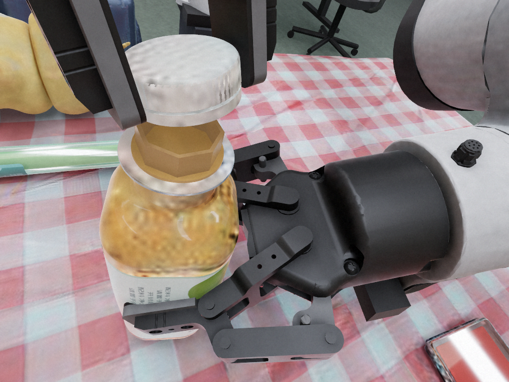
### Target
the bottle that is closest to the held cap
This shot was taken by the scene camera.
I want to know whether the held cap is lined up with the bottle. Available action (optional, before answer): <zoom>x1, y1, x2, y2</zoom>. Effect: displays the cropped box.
<zoom>120, 0, 320, 200</zoom>
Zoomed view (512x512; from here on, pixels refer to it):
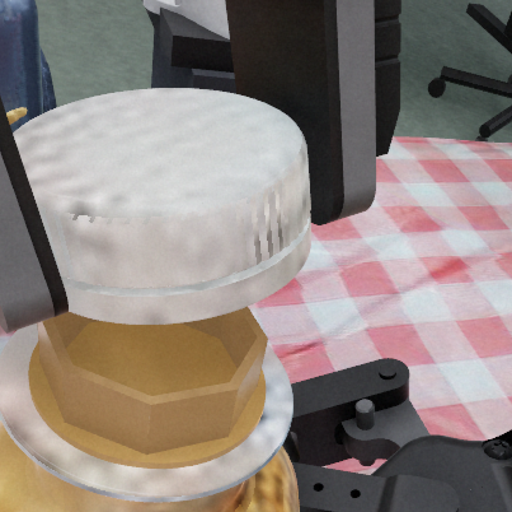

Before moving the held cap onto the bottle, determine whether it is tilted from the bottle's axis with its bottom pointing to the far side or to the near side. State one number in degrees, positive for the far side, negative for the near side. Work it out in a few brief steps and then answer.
If it were straight, the held cap would be seen about 56° from end-on
It's seen about 62° from end-on
Its upper end leans 62 - 56 = 6° to the far side, so its bottom points to the near side
Answer: -6

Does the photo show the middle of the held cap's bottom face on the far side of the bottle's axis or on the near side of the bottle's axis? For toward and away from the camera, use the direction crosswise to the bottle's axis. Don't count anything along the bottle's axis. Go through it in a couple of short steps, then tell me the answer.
Bottom at (171, 246), bottle at (156, 323)
Gap along the axis ≈ 10.3 mm
Pushed straight on, it lands at (166, 310)
Its miss has a component of 14.0 px to the far side
Scale that way ≈ 4.74 px/mm
Offset = 14.0 / 4.74 = 3.0 mm
Answer: Far side

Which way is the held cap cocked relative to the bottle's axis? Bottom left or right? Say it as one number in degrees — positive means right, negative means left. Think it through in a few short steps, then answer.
Bottom at (171, 246)
10 mm back along its center line: (158, 167)
If it were straight, that would be at (178, 173)
The difference has a component of 20.5 px left
At about 8.83 px/mm, that's 20.5 / 8.83 = 2.3 mm
Its upper end leans asin(2.3 / 10) = 13° that way, so its bottom points right
Answer: 13

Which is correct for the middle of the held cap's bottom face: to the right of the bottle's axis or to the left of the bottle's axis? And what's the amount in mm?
Right, 1.2 mm
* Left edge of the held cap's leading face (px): (28, 254)
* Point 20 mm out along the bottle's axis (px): (166, 187)
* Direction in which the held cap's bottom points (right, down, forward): [0.00, 0.69, 0.72]
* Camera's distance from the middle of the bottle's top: 10.7 cm
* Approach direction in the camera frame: [-0.25, 0.62, 0.75]
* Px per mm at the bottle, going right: 7.7
